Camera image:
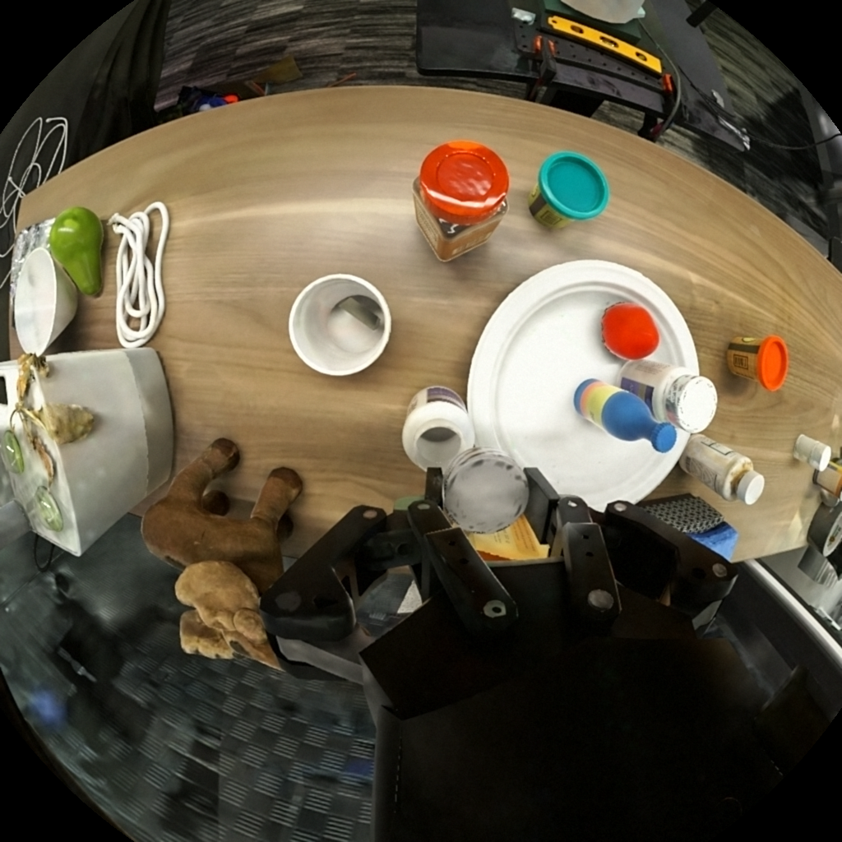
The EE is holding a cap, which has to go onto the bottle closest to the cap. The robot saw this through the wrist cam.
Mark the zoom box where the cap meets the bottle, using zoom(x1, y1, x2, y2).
zoom(350, 380, 540, 570)
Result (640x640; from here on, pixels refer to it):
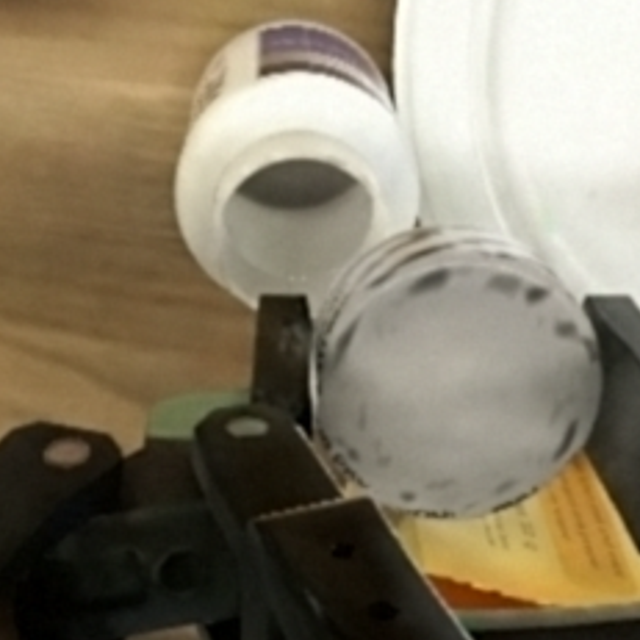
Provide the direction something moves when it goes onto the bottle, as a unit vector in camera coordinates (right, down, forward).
[0.02, -0.27, 0.96]
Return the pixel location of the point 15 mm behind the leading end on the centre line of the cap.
[459, 388]
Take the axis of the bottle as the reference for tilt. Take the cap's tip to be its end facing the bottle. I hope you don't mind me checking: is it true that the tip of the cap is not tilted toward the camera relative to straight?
Yes
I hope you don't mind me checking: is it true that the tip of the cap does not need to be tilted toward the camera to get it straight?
No
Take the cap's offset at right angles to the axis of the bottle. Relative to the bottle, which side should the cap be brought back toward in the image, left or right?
Left
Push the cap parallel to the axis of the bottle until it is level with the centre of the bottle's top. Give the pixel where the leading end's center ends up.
[414, 257]
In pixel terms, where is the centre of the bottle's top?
[300, 237]
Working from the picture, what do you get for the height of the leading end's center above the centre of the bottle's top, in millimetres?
36 mm
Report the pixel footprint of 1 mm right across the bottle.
5.9
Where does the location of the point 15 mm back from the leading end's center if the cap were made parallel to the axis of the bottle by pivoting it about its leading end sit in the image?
[458, 397]
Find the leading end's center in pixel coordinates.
[443, 348]
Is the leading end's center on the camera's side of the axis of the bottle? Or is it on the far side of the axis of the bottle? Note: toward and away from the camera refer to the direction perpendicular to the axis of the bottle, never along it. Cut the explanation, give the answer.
far side
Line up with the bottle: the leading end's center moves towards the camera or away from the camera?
towards
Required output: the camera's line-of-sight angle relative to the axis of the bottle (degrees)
21°
